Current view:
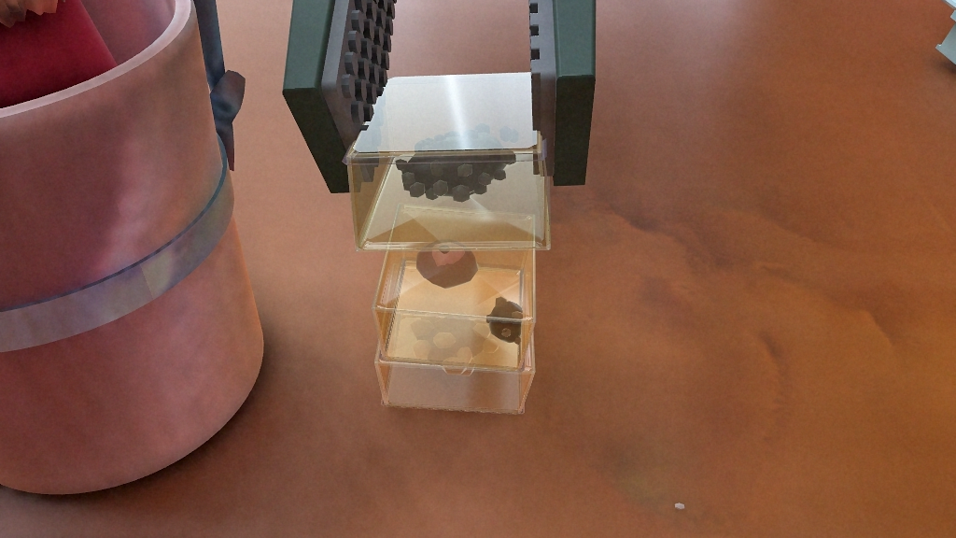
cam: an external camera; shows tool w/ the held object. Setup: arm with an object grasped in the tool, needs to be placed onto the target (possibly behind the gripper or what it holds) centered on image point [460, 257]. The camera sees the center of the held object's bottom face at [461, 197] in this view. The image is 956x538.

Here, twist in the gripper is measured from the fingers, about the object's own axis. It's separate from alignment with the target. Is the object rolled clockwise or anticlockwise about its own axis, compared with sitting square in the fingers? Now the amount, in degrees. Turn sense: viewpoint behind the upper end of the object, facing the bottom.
1° clockwise

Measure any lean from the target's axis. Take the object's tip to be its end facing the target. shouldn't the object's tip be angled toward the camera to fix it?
no

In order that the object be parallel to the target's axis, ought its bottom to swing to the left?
yes

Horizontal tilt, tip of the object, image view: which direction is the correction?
Left

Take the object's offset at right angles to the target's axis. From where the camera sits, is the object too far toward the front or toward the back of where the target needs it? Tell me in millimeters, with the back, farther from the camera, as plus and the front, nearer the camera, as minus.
-6.8 mm

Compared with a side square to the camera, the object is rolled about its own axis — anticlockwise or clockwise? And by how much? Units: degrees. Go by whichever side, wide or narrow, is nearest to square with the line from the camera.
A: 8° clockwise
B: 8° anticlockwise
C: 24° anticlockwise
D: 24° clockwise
A

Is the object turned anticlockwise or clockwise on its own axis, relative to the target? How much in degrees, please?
1° clockwise

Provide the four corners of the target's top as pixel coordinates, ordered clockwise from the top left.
[396, 201], [536, 213], [537, 324], [369, 309]

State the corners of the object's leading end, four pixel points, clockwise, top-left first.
[392, 155], [549, 152], [551, 252], [354, 253]

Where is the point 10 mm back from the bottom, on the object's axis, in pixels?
[456, 143]

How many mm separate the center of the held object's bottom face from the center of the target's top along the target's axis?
19.2 mm

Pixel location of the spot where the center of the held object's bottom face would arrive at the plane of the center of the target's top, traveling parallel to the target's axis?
[457, 281]
